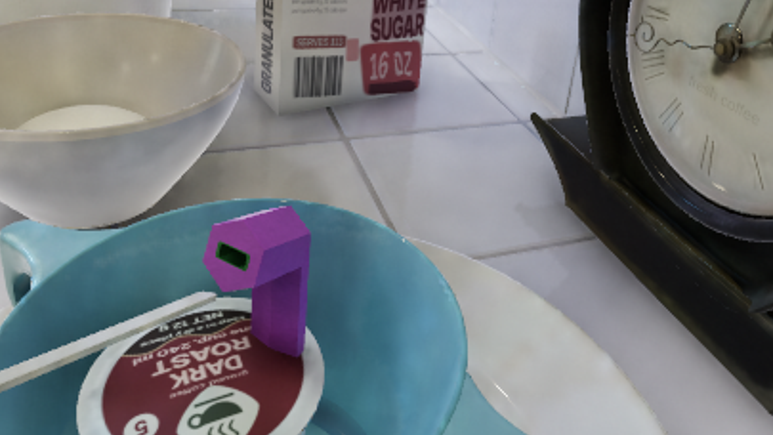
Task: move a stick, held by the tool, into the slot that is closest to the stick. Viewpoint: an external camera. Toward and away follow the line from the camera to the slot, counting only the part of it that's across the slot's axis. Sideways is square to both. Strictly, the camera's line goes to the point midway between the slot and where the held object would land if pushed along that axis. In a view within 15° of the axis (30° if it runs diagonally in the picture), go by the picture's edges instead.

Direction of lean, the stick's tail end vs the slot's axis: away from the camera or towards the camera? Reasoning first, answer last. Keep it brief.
Leading end at (209,295)
30 mm back along its center line: (67,353)
If it were straight, that would be at (78,351)
The difference has a component of 11.8 px away from the camera
At about 4.77 px/mm, that's 11.8 / 4.77 = 2.5 mm
Its tail end leans asin(2.5 / 30) = 5° that way, so its leading end points towards the camera
Answer: Away
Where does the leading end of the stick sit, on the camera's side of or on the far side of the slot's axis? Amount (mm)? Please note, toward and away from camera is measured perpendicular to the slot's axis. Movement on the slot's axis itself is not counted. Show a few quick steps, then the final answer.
Leading end at (209,295), slot at (232,256)
Gap along the axis ≈ 0.5 mm
Pushed straight in, it lands at (211,294)
Its miss has a component of 31.9 px away from the camera
Scale that way ≈ 4.17 px/mm
Offset = 31.9 / 4.17 = 7.6 mm
Answer: Far side, 7.6 mm
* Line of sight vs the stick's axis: 47 degrees
